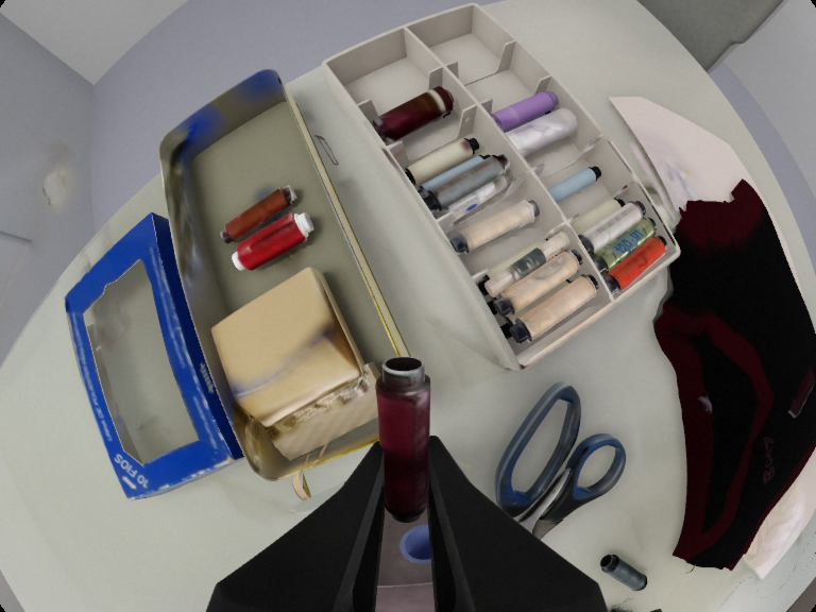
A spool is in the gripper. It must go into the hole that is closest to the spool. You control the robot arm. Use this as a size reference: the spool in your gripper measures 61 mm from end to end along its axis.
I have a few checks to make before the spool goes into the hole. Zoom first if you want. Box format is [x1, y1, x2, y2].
[260, 340, 520, 600]
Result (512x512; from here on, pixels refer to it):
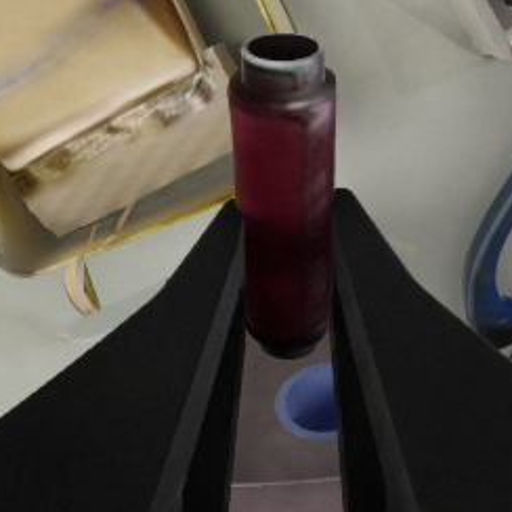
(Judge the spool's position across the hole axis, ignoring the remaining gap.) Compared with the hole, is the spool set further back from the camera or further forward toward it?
Further forward
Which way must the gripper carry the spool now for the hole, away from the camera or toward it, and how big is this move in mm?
Away from the camera, 1.2 mm.
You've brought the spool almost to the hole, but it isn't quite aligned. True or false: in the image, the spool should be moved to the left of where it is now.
False
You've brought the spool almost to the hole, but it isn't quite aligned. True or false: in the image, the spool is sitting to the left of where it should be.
True
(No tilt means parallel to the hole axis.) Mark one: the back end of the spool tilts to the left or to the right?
right
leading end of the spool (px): [288, 338]
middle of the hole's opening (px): [326, 399]
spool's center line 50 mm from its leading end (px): [283, 110]
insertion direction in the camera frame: [0.17, 0.95, 0.24]
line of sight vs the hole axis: 37.1 deg
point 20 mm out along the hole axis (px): [311, 341]
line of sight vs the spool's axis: 42.8 deg
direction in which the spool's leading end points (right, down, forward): [0.01, 0.97, 0.23]
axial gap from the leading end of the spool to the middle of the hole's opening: 23.8 mm
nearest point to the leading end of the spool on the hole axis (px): [308, 329]
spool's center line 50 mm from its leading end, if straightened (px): [231, 117]
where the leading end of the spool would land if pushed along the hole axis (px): [308, 408]
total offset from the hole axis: 4.1 mm
